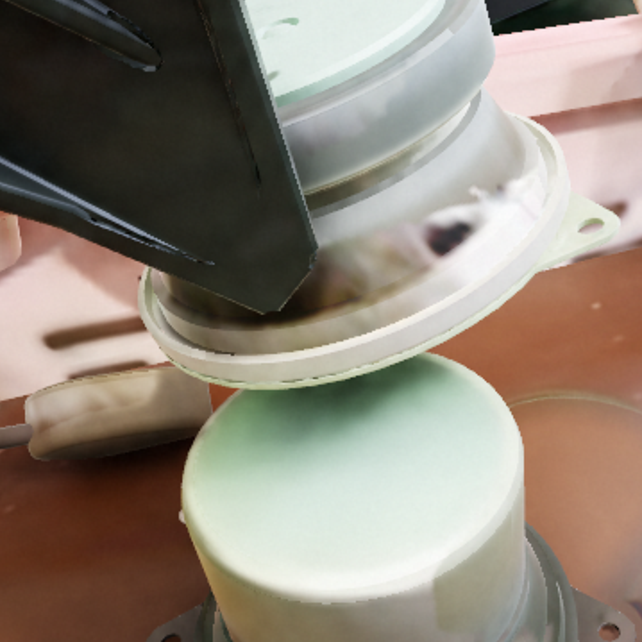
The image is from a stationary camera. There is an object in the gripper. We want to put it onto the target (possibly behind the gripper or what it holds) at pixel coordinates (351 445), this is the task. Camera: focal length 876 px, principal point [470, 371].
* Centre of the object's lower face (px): [357, 239]
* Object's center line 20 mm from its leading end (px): [314, 135]
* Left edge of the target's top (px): [179, 476]
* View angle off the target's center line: 46°
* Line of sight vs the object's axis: 62°
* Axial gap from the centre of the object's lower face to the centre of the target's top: 20.7 mm
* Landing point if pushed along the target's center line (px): [371, 333]
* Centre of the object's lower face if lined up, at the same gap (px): [332, 347]
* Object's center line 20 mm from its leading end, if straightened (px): [341, 131]
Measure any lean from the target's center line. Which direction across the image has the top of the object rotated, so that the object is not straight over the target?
Left
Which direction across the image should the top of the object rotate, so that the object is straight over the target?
Right
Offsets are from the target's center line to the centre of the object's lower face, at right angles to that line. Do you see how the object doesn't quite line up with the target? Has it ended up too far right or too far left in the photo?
It's ended up too far right.
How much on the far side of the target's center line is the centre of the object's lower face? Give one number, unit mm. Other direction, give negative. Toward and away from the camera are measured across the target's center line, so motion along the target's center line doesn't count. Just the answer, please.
29.1
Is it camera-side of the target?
No.
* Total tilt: 12°
